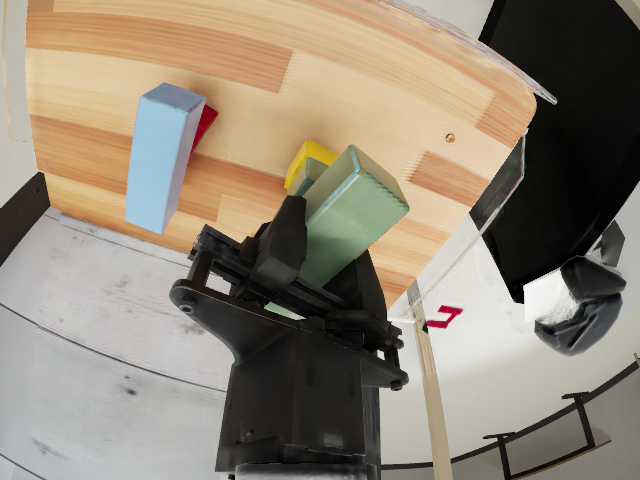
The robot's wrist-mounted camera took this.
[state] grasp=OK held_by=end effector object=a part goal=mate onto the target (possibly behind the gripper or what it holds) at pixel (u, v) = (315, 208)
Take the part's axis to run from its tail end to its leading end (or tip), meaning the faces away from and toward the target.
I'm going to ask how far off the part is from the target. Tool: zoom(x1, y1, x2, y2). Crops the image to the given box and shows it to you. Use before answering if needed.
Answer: zoom(210, 90, 470, 350)
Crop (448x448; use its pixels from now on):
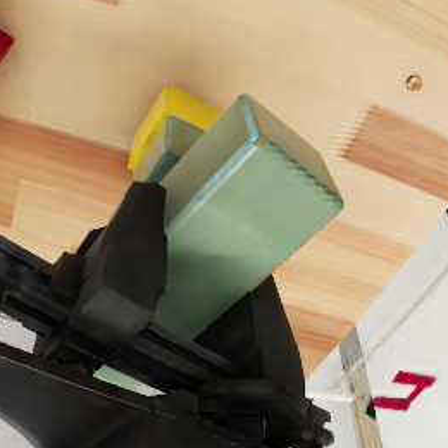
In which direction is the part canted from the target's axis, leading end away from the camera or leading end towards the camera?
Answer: Away
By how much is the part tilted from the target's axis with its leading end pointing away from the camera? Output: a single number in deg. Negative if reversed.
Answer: 4
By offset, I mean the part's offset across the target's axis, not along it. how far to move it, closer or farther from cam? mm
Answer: farther, 4 mm
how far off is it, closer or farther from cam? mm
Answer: closer, 4 mm
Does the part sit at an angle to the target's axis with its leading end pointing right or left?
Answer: Left
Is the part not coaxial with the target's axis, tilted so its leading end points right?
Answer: No
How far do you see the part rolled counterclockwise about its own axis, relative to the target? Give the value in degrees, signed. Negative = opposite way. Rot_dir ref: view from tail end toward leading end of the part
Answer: -14
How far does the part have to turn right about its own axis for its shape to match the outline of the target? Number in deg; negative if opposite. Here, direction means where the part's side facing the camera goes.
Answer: -14
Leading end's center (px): [182, 227]
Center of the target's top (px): [181, 203]
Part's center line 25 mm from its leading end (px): [185, 281]
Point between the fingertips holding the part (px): [182, 244]
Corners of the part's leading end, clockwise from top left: [243, 88], [321, 153], [136, 331], [63, 291]
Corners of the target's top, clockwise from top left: [159, 151], [243, 187], [202, 250], [123, 220]
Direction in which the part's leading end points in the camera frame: [-0.04, -0.61, 0.79]
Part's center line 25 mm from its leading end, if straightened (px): [179, 285]
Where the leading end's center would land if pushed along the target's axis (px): [183, 193]
